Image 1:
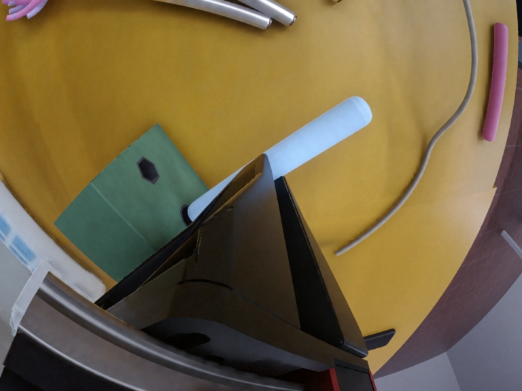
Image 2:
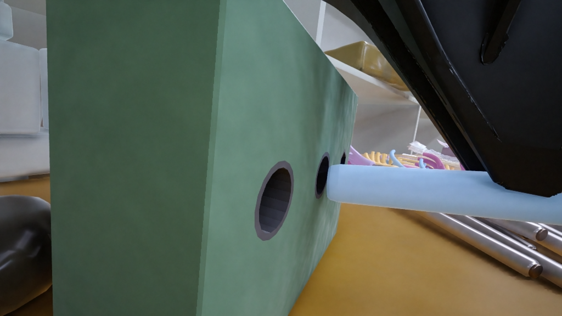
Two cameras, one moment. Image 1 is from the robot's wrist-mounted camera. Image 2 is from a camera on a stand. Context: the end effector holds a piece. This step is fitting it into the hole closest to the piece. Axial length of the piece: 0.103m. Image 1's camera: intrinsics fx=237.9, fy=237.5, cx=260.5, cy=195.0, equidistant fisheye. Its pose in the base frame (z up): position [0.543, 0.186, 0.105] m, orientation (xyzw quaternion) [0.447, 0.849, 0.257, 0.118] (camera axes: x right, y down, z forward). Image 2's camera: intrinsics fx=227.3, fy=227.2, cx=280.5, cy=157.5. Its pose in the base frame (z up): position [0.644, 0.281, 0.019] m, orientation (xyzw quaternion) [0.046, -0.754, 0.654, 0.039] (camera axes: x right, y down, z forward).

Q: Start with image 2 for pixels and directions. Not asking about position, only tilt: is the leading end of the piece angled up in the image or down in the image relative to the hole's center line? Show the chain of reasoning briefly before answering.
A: Leading end at (328, 182)
50 mm back along its center line: (511, 196)
If it were straight, that would be at (522, 224)
The difference has a component of 26.0 px up in the image
At about 3.77 px/mm, that's 26.0 / 3.77 = 6.9 mm
Its tail end leans asin(6.9 / 50) = 8° that way, so its leading end points down in the image
=> down
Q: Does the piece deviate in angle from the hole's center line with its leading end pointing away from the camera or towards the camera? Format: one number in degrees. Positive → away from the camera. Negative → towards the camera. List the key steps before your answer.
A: If it were straight, the piece would be seen about 78° from end-on
It's seen about 84° from end-on
Its tail end leans 84 - 78 = 6° away from the camera, so its leading end points towards the camera
=> -6
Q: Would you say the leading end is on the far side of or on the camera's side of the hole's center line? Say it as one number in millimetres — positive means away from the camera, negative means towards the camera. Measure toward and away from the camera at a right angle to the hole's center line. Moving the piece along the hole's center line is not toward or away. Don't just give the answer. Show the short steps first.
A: Image 2: leading end at (328, 182), hole at (322, 175)
Image 1: leading end at (195, 215), hole at (190, 218)
Let g be the gap along the axis, d the offset away from image 2's camera, and s the offset downward in image 2
s ≈ 1.9 mm
In image 2 it looks 2.3 mm out along the axis: 0.97 g + 0.23 d = 2.3
In image 1 it looks -0.4 mm across the axis (down is positive): -0.97 d - 0.25 s = -0.4
Solving: g = 2.4 mm, d = -0.1 mm
=> -0.1
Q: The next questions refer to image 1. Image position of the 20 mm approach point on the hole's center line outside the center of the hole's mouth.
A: (219, 203)
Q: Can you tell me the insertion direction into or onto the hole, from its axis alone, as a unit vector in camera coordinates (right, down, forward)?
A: [-0.86, 0.44, 0.25]
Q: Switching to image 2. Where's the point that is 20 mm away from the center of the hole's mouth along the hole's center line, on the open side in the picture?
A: (384, 188)
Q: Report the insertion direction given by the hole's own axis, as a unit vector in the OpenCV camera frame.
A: [-0.89, -0.17, 0.42]
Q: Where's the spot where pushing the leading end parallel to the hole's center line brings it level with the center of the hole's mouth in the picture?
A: (321, 180)
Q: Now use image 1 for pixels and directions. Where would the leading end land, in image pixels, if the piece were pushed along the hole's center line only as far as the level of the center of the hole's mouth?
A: (192, 217)
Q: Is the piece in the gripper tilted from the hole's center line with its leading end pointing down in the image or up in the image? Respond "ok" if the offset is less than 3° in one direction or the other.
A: down
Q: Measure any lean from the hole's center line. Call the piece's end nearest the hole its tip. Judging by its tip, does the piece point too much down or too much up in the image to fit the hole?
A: down
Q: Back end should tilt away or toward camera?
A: away
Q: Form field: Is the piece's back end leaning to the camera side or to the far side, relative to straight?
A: The back end leans 9° to the camera side.
